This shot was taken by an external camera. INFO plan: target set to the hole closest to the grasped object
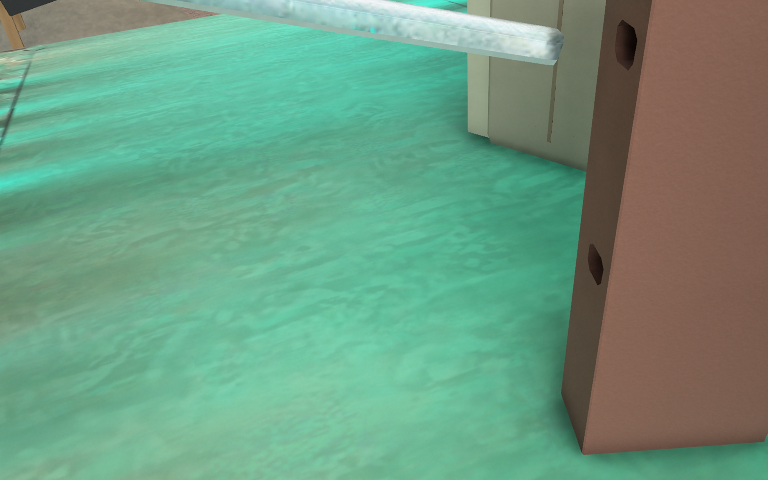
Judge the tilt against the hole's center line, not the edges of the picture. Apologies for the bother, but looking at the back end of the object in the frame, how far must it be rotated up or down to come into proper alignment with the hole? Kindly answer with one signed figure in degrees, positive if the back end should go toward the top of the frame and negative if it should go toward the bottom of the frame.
-14°

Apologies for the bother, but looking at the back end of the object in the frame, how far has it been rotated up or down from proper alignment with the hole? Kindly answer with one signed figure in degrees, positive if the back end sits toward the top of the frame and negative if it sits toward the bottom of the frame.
+14°

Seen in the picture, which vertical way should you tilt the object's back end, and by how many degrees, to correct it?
Down, 14°

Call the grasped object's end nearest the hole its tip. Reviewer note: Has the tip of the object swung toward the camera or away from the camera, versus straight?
The tip has swung 5° away from the camera.

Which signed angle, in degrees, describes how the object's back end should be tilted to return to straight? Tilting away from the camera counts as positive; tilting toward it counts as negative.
+5°

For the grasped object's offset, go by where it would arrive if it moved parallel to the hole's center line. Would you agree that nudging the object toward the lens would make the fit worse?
No

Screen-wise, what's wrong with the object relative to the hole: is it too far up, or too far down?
It's too far up on the screen.

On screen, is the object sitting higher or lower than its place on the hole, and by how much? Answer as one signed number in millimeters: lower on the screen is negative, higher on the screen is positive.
+0.9 mm

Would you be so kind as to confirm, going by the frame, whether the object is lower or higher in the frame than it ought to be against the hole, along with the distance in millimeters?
Higher, 0.9 mm
